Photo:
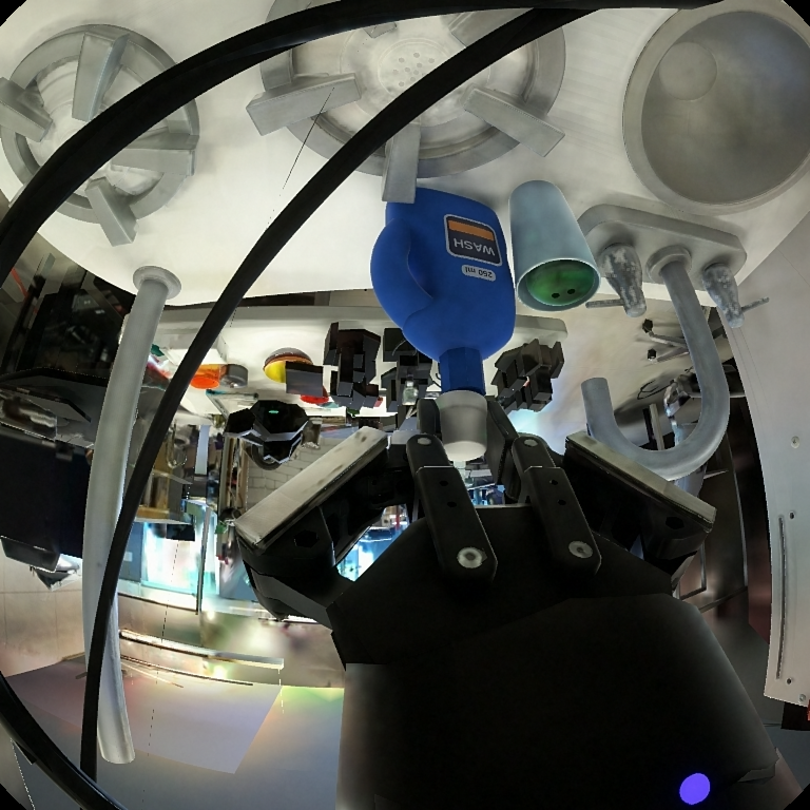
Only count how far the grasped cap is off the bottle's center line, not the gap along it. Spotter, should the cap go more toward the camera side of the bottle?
Yes
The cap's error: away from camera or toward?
Away from the camera.
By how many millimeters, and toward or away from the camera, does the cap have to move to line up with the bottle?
4 mm toward the camera.
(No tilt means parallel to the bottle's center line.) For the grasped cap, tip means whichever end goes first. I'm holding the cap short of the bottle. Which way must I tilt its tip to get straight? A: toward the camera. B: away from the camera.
A
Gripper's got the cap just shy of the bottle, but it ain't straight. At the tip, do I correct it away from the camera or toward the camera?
Toward
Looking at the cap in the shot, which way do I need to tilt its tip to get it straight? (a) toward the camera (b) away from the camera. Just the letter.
a
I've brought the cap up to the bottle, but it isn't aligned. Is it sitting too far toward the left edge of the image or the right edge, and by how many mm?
The left edge, 3 mm
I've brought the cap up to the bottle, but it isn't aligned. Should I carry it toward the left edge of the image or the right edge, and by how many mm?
The right edge, 3 mm
